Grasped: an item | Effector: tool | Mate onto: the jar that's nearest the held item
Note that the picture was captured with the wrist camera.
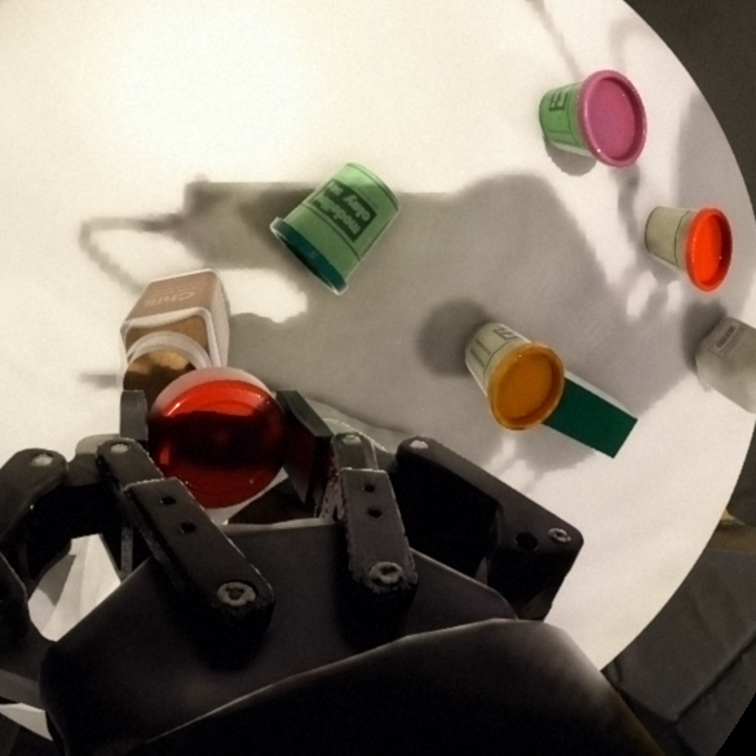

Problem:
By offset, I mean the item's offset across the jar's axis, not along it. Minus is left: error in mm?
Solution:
21 mm
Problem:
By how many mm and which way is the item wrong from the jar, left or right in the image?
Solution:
21 mm right
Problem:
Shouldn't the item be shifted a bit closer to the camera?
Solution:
No
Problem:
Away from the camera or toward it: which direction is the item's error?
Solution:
Toward the camera.
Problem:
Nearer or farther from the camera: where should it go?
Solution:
farther
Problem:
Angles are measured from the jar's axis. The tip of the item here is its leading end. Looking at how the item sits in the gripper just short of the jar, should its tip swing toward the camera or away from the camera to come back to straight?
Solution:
Its tip should swing 11° toward the camera.
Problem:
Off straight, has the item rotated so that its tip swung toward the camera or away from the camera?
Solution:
Away from the camera
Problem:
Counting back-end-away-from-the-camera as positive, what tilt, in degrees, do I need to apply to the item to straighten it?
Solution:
11 degrees
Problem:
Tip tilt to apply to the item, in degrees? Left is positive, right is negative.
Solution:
-12°
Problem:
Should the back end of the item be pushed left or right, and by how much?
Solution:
Left, 12°
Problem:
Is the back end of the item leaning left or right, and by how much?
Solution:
Right, 12°
